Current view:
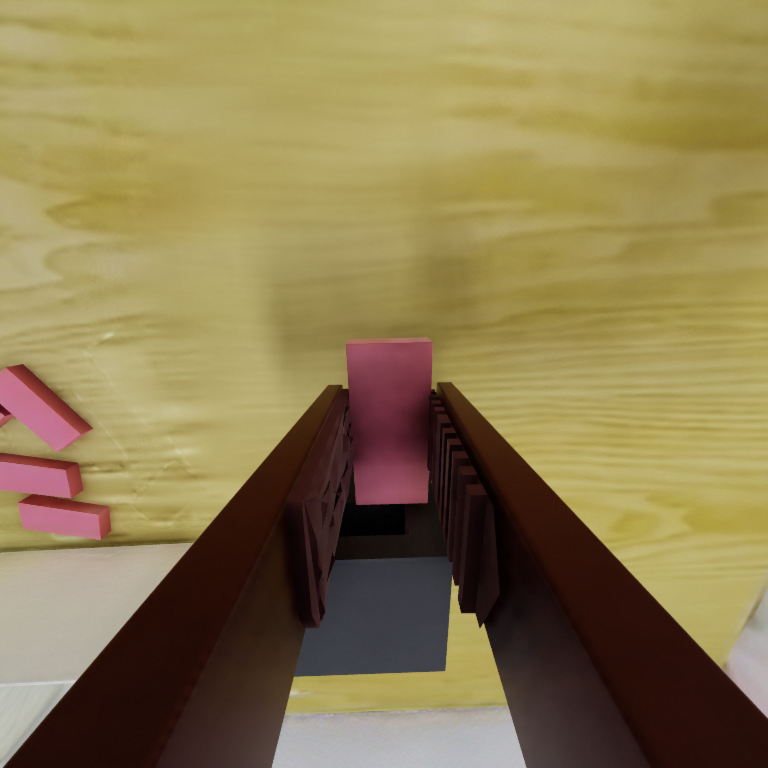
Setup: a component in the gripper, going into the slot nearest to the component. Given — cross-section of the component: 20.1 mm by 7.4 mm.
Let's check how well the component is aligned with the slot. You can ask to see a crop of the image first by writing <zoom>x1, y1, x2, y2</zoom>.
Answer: <zoom>290, 330, 610, 650</zoom>
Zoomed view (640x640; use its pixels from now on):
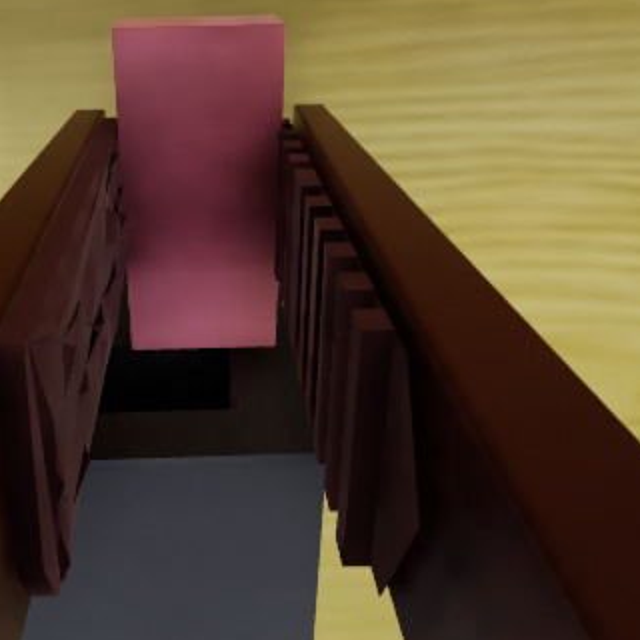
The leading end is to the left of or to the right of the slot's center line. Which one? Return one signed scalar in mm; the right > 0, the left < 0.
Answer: +8
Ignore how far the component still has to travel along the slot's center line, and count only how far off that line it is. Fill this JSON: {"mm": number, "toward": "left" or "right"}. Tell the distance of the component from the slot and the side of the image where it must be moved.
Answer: {"mm": 8, "toward": "left"}
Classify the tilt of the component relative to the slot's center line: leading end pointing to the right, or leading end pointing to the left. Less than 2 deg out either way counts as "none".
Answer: none
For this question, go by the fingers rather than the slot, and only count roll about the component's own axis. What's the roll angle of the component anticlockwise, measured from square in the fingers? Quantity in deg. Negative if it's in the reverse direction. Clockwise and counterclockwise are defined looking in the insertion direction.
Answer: +1
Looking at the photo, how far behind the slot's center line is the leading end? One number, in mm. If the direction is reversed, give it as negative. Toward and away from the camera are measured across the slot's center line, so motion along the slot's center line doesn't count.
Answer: +6
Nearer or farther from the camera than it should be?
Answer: farther
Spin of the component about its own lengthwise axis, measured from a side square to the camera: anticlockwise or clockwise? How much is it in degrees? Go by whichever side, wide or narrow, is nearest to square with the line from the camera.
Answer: 2 deg anticlockwise
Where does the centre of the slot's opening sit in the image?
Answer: [143, 376]
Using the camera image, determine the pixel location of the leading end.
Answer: [202, 331]
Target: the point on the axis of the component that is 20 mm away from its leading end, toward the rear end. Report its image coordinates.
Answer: [200, 208]
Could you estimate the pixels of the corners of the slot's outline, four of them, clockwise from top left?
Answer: [61, 347], [230, 342], [238, 408], [43, 415]
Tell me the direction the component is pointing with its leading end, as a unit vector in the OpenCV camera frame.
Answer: [0.02, 0.95, 0.31]
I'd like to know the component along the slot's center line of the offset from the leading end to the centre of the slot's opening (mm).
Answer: 2
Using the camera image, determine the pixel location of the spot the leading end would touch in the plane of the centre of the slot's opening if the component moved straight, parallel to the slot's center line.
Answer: [203, 342]
